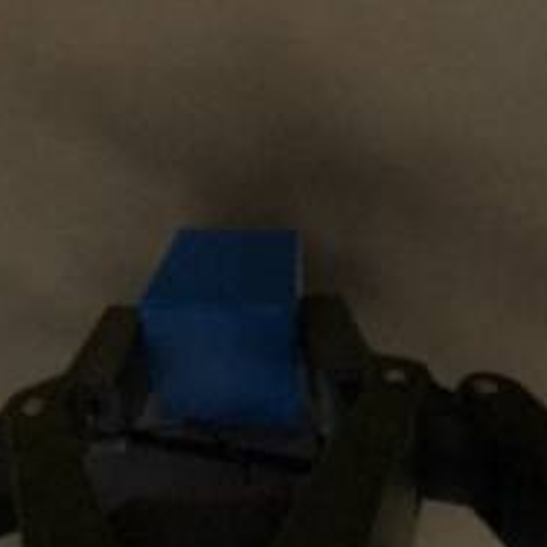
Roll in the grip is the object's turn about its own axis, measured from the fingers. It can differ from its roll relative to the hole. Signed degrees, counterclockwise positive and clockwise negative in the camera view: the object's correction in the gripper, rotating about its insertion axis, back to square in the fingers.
10.3°
